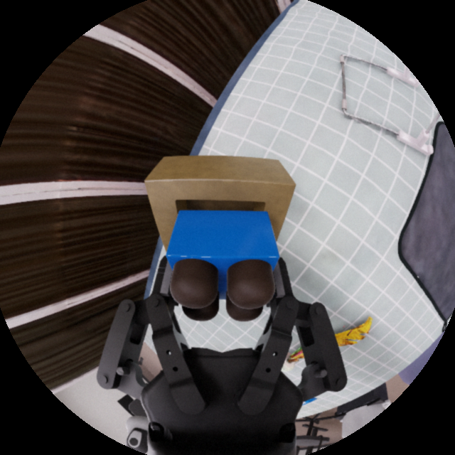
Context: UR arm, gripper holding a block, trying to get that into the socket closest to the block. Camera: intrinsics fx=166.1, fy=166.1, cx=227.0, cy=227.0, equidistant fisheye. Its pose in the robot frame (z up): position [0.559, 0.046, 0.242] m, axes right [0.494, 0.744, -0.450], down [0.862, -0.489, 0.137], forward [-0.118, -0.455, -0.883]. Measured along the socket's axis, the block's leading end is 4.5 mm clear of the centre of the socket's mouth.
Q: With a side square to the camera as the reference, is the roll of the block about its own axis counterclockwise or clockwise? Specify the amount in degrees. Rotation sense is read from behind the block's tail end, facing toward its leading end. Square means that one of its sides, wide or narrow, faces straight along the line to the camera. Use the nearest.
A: 0 degrees

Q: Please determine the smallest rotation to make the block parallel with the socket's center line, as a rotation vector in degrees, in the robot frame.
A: [0, 0, 0]

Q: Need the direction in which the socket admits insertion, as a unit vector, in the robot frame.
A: [-0.69, 0.00, -0.72]

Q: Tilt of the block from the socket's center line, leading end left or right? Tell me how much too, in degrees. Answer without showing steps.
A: 0 degrees

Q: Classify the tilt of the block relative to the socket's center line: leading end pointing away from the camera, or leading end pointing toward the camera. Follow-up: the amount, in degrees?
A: Toward, 1 degree

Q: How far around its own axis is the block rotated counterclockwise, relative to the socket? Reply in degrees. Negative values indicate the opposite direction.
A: 1

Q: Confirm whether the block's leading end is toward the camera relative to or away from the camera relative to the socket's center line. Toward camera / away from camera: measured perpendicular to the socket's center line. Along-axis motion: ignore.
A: Away

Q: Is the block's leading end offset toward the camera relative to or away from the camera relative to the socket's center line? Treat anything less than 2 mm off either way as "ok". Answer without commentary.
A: Away

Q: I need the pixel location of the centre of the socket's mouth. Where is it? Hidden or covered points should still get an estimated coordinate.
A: [219, 232]

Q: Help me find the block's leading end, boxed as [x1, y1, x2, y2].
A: [178, 210, 268, 261]

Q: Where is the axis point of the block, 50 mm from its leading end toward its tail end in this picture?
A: [222, 300]

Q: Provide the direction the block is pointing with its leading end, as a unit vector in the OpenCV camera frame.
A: [-0.01, -0.70, 0.71]

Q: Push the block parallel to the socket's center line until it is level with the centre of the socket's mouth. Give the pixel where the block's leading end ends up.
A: [223, 236]

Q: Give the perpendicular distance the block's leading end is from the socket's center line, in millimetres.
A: 5.0 mm
